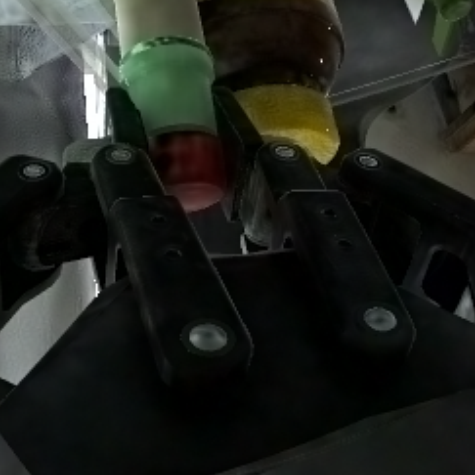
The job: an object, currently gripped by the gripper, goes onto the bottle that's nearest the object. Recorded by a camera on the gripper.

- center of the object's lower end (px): (175, 150)
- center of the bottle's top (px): (176, 144)
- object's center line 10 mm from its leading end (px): (180, 186)
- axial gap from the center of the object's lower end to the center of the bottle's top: 0.6 mm
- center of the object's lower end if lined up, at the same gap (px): (176, 146)
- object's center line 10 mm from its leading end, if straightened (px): (180, 186)
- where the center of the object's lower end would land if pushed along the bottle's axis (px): (175, 148)
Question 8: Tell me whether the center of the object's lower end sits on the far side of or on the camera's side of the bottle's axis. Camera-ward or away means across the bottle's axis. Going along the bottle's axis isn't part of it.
far side
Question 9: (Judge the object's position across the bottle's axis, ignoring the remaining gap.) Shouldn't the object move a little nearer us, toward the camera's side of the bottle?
Yes
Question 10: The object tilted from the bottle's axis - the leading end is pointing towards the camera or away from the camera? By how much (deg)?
towards, 1°
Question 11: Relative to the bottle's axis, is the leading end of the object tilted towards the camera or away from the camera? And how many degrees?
towards, 1°
